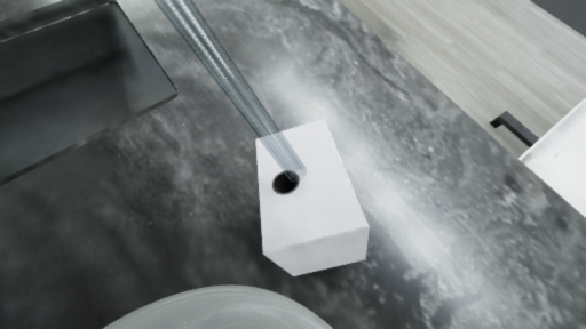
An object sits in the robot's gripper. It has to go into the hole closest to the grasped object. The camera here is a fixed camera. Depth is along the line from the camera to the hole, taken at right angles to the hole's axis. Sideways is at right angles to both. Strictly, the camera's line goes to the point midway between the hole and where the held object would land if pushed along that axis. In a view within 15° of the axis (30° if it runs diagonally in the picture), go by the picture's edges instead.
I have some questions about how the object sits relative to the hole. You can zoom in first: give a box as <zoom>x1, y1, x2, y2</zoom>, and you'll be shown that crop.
<zoom>270, 100, 390, 220</zoom>
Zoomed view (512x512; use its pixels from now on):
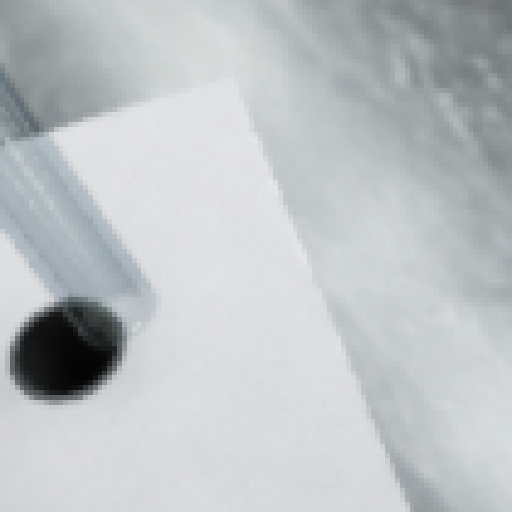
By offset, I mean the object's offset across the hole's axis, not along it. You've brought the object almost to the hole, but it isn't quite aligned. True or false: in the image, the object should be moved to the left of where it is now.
True
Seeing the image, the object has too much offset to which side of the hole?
The right
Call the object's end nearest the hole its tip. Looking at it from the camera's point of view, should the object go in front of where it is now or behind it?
behind
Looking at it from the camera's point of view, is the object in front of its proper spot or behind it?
front
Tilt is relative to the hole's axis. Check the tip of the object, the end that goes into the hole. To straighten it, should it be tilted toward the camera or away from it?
Away from it
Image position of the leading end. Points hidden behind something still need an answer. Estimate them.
(122, 318)
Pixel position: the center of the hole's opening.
(66, 349)
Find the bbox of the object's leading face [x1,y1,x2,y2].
[86, 288, 159, 349]
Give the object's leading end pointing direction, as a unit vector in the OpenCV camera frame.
[0.50, 0.71, 0.49]
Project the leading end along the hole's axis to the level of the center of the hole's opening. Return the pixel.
(131, 340)
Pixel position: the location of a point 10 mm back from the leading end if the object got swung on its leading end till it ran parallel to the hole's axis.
(95, 250)
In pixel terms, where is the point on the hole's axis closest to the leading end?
(54, 327)
